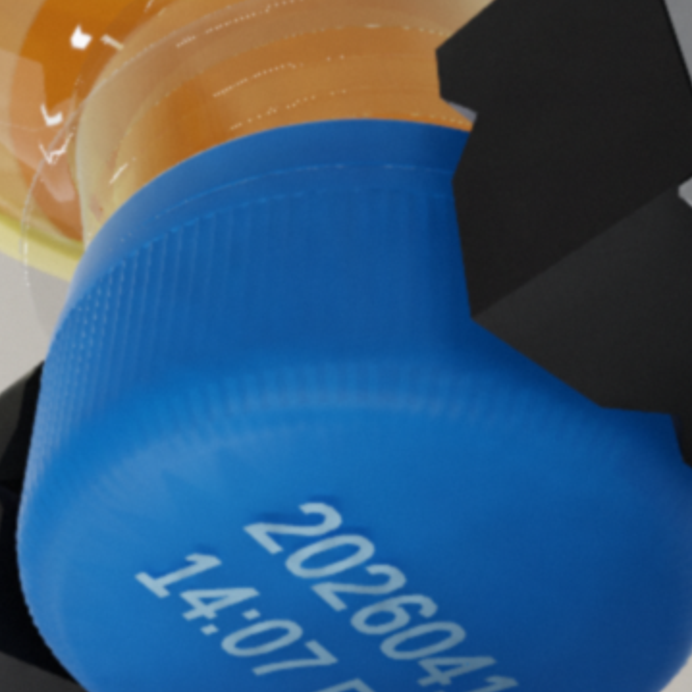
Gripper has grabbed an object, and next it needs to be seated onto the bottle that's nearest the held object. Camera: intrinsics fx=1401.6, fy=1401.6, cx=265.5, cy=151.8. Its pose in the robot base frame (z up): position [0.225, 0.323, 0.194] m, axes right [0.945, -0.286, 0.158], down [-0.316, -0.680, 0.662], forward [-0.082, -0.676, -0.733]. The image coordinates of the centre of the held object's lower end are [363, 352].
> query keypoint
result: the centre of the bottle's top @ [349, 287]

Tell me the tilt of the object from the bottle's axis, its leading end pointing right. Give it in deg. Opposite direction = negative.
+11
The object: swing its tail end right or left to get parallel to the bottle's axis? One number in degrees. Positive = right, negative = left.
+11
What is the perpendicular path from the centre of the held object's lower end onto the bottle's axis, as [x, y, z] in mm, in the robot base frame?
[0.2, -0.3, 0.0]
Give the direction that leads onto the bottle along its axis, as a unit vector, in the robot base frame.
[0.00, 0.00, -1.00]
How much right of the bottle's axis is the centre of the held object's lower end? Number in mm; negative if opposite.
-0.2
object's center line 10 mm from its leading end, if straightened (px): [413, 537]
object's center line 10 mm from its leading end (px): [362, 531]
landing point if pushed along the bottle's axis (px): [344, 284]
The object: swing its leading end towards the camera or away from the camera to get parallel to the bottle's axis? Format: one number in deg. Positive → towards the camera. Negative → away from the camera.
+6
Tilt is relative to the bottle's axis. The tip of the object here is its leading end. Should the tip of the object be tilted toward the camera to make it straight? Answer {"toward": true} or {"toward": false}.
{"toward": true}
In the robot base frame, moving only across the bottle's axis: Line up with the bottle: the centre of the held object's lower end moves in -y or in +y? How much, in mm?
0.3 mm -y
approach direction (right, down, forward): [-0.16, -0.66, 0.73]
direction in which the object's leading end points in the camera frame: [0.06, -0.62, 0.78]
